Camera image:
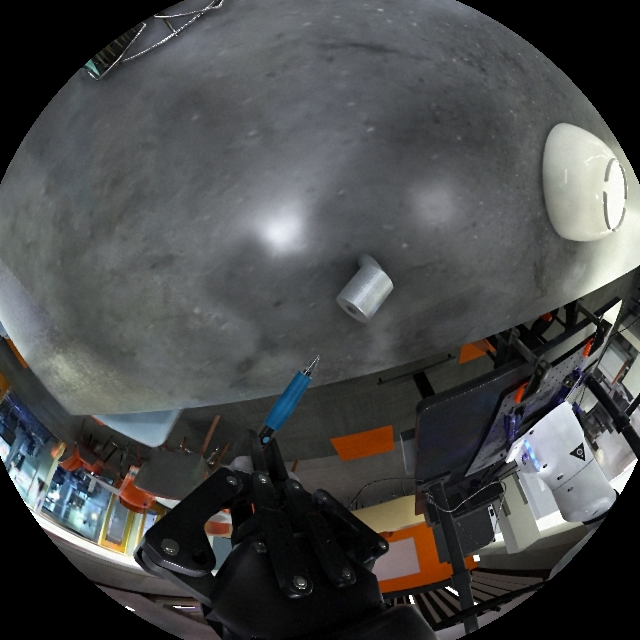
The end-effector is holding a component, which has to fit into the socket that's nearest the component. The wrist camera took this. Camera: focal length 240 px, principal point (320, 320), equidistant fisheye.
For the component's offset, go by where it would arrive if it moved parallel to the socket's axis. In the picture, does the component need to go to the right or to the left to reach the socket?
It needs to go to the left.

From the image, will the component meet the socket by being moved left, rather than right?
Yes

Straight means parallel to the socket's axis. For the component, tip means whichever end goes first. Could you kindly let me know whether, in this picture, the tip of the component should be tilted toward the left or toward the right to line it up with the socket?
The tip should be tilted toward the right.

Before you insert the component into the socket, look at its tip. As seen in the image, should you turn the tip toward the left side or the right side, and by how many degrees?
The right side, 6 degrees

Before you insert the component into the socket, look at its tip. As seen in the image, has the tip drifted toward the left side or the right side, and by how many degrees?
The left side, 6 degrees
